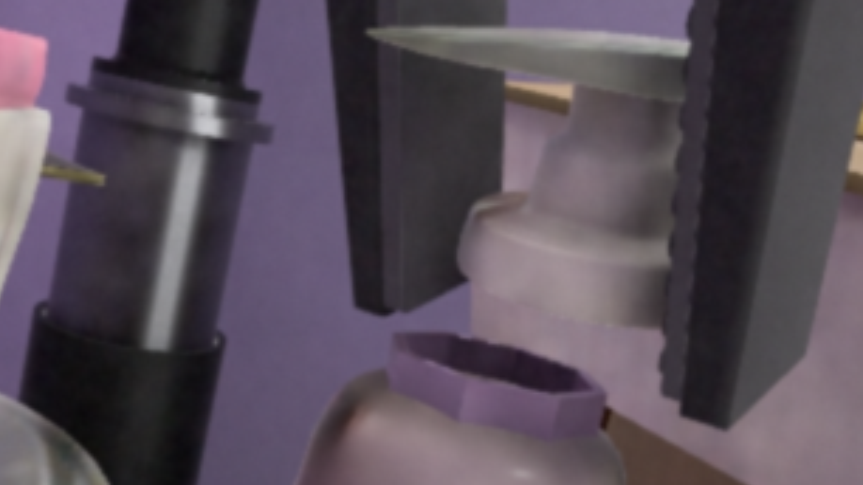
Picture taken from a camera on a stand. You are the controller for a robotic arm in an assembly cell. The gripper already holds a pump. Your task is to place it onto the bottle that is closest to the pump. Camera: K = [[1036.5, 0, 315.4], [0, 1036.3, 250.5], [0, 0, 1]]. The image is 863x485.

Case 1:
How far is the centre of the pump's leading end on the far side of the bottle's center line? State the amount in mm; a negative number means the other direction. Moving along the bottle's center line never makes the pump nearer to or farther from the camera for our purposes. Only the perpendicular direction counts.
-0.4
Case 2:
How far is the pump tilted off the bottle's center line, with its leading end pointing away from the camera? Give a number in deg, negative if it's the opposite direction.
10.1
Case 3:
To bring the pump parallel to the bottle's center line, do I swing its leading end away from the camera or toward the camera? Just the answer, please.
toward
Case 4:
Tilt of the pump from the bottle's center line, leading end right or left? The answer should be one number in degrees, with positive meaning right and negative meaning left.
4.5
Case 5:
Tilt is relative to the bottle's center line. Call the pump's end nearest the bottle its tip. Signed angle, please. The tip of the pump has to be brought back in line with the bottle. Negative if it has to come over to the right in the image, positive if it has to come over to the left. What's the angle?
4.5°
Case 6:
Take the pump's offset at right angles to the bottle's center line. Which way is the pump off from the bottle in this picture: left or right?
right
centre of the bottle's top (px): (496, 360)
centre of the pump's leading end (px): (588, 284)
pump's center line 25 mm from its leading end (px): (626, 68)
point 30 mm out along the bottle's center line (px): (557, 113)
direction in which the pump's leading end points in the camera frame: [-0.09, 0.95, 0.29]
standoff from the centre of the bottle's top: 11.6 mm
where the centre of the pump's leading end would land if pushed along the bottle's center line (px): (564, 379)
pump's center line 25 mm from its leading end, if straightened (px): (643, 70)
